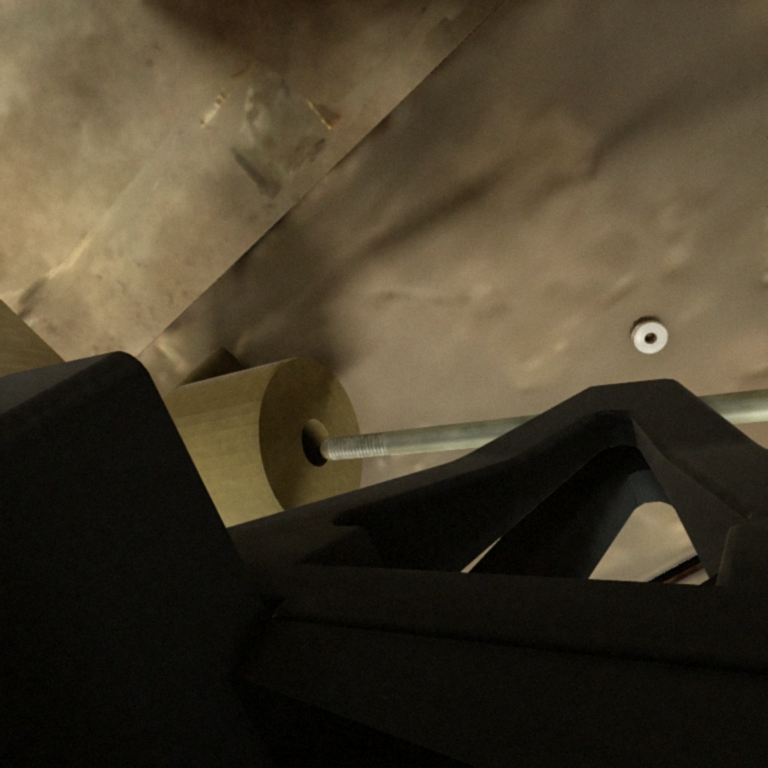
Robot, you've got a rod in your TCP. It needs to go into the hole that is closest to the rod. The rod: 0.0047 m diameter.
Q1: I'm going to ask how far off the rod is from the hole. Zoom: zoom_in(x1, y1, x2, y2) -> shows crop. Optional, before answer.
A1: zoom_in(250, 370, 400, 520)
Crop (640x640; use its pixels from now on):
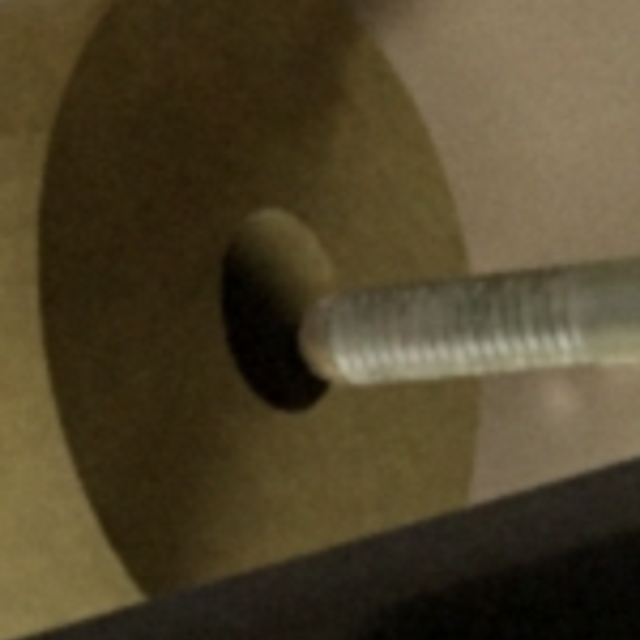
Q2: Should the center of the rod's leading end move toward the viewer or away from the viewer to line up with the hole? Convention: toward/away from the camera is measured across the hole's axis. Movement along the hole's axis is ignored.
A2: Away
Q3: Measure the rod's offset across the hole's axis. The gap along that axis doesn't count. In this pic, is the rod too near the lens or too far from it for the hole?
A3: Too near
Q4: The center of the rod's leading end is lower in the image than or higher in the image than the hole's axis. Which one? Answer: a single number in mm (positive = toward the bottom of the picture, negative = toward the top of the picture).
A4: 1.7
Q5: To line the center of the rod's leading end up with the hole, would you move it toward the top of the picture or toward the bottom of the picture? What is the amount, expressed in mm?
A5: Up, 1.7 mm
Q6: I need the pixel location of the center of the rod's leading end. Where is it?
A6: (311, 341)
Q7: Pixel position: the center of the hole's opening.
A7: (283, 310)
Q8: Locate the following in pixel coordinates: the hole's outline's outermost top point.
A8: (267, 208)
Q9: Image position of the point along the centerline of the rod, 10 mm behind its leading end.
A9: (487, 323)
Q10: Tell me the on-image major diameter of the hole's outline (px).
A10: 205 px
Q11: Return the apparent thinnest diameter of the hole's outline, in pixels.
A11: 118 px
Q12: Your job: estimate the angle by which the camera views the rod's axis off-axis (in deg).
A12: 55 deg
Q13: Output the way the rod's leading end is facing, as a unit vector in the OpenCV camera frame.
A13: [-0.86, 0.13, 0.49]
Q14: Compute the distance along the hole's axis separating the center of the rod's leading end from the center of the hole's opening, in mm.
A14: 3.9 mm
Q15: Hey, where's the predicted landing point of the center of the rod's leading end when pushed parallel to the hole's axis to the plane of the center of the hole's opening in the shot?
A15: (246, 351)
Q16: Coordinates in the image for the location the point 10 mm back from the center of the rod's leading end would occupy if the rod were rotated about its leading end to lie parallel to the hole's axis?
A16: (487, 312)
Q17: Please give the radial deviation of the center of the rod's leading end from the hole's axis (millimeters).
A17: 3.9 mm
